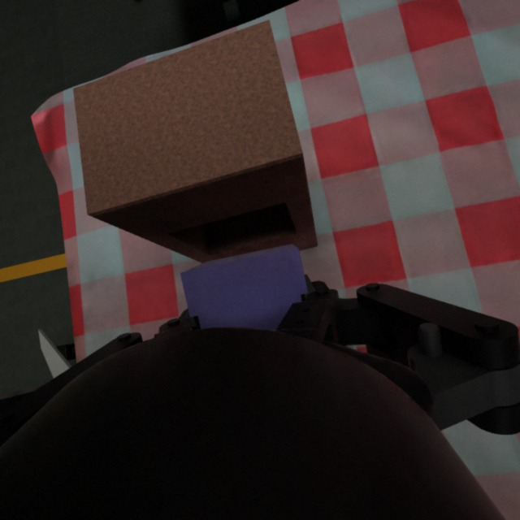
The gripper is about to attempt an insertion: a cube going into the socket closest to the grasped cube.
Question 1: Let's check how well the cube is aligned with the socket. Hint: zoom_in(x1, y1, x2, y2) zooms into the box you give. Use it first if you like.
zoom_in(130, 140, 350, 360)
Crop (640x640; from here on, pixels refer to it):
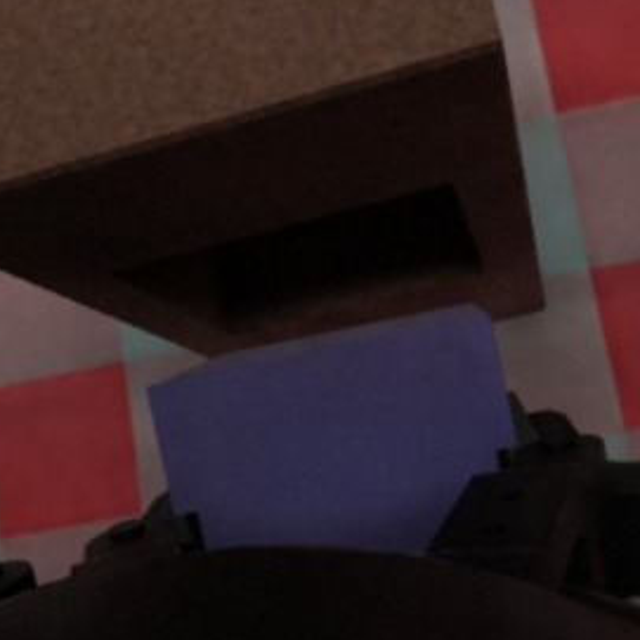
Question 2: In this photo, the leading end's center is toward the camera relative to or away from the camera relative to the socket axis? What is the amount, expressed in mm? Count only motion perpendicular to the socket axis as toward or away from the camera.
4.1 mm toward
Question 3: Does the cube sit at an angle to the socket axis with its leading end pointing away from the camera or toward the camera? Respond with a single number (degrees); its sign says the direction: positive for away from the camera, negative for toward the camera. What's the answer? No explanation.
-15
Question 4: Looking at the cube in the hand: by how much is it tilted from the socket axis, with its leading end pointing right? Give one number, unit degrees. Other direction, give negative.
-1
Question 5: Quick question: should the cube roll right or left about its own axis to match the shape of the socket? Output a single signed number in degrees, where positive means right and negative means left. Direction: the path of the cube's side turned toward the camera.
-5
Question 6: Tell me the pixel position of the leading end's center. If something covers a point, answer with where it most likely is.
(332, 336)
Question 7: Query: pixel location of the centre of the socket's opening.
(321, 272)
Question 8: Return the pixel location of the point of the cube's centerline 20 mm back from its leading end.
(357, 452)
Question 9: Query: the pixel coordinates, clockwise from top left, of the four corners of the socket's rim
(107, 273), (452, 181), (486, 272), (231, 336)
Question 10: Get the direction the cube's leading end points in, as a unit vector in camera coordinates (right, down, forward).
[-0.21, -0.98, -0.06]
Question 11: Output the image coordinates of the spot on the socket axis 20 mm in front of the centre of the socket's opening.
(344, 383)
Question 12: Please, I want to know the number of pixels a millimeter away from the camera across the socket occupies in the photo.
1.6
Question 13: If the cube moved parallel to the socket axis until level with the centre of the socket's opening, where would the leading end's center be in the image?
(318, 266)
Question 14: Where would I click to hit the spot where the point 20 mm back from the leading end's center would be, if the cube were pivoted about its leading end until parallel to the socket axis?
(356, 453)
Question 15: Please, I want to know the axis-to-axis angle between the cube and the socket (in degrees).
15
